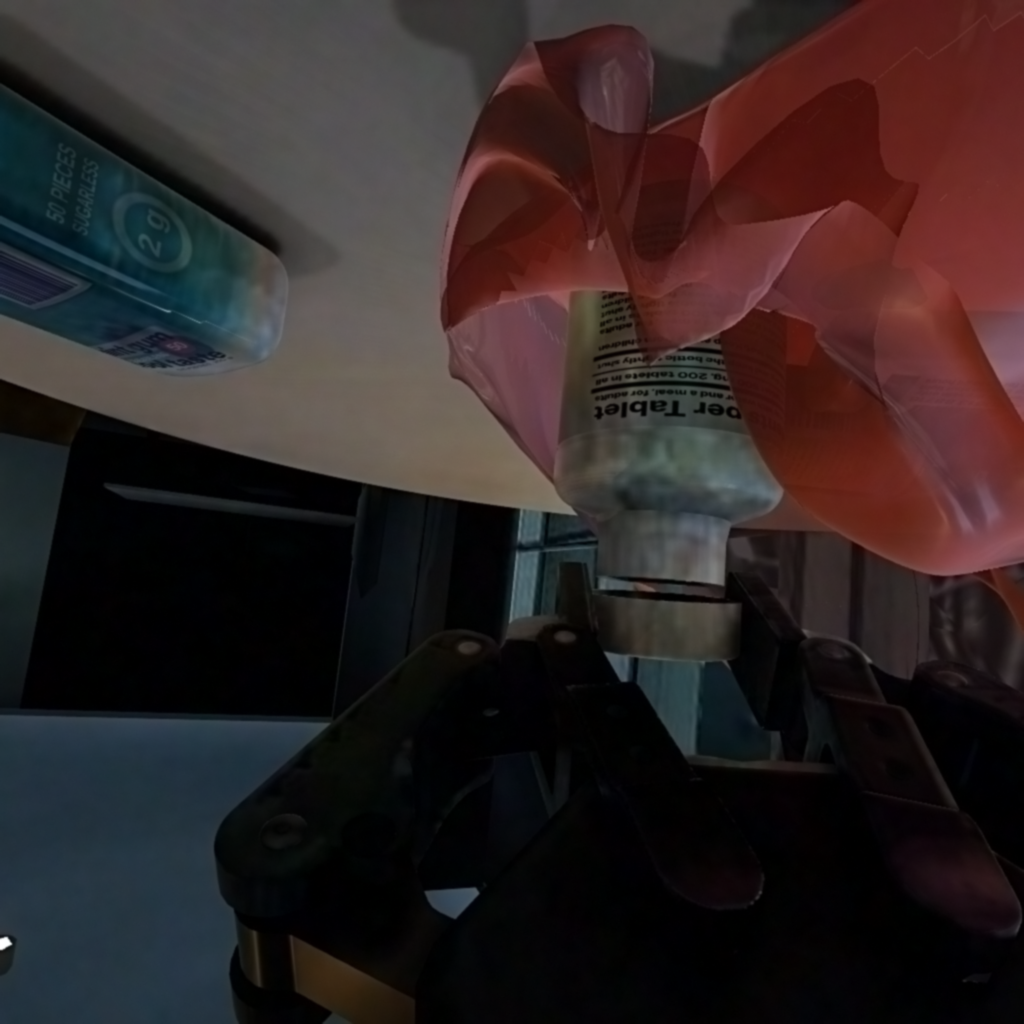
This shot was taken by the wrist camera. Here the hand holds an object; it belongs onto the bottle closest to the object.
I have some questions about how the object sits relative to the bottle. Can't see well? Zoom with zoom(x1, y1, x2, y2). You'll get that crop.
zoom(490, 490, 740, 740)
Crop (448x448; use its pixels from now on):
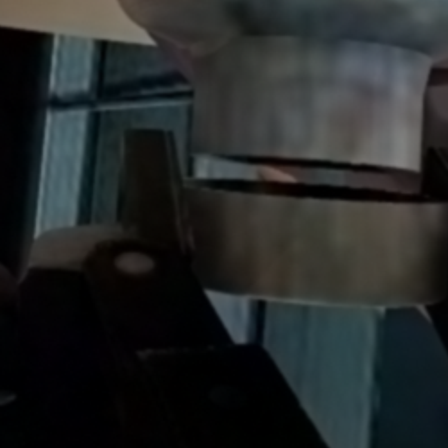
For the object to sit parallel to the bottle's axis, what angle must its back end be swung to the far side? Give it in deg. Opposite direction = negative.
-5
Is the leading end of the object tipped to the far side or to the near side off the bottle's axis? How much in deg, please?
5° to the near side
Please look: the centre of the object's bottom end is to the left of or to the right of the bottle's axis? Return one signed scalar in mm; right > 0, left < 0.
0.1
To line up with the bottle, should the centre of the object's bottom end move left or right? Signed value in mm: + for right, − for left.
-0.1
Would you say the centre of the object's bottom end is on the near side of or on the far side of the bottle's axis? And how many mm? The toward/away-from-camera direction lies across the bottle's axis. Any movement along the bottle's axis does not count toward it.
Can't tell exactly from this view: somewhere between 5.0 mm to the near side and 16.0 mm to the far side. I'd look again from closer, or from another side.
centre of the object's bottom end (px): [302, 189]
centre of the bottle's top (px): [302, 164]
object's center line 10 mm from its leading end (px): [298, 262]
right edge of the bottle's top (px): [420, 173]
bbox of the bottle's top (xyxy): [191, 153, 418, 174]
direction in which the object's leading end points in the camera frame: [0.06, -1.00, 0.06]
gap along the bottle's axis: 3.4 mm
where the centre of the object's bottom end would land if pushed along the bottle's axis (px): [303, 165]
